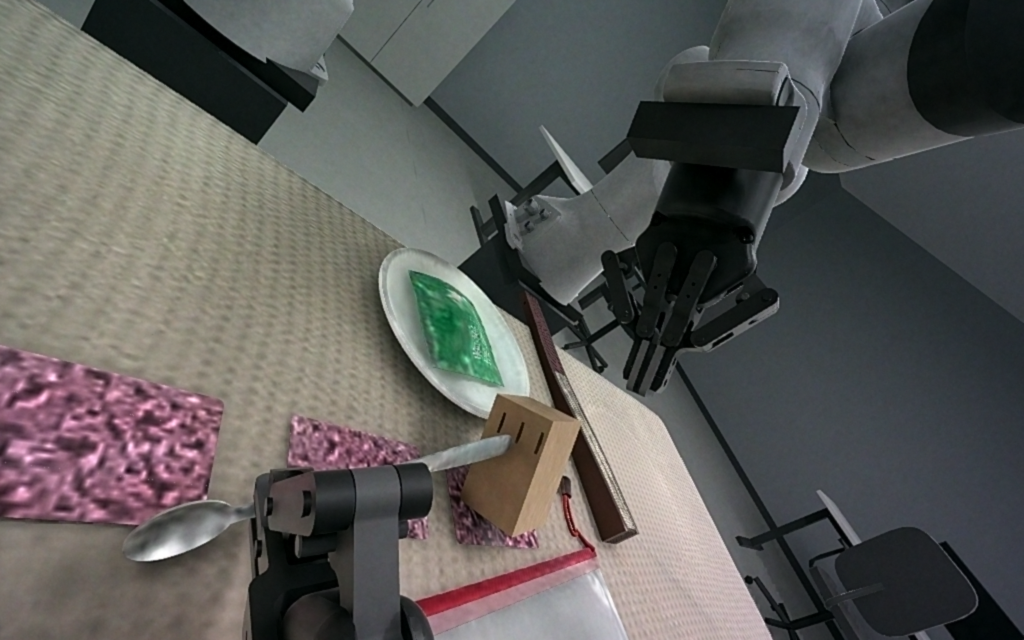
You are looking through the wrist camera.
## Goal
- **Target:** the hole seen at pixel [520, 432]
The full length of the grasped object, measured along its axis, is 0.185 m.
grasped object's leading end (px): (512, 442)
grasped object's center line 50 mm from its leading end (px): (452, 457)
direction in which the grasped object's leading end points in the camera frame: [0.64, 0.05, 0.77]
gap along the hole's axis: 4.2 mm
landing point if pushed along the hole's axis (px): (515, 442)

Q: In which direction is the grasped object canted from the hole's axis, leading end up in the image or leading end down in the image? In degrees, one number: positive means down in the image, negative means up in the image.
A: -7.4

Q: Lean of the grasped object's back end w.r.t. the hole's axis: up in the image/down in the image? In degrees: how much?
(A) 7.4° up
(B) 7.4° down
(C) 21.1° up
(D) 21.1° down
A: B

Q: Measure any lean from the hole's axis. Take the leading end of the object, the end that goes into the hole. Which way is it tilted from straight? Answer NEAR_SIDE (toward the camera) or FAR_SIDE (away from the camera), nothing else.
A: NEAR_SIDE

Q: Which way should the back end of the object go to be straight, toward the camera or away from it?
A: Toward the camera, by 7.9°.

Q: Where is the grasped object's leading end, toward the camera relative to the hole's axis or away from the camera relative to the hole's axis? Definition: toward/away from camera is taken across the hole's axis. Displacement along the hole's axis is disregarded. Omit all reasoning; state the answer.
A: away

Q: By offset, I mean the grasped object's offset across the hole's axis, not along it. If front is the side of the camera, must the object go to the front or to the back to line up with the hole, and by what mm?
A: To the front, 3.3 mm.
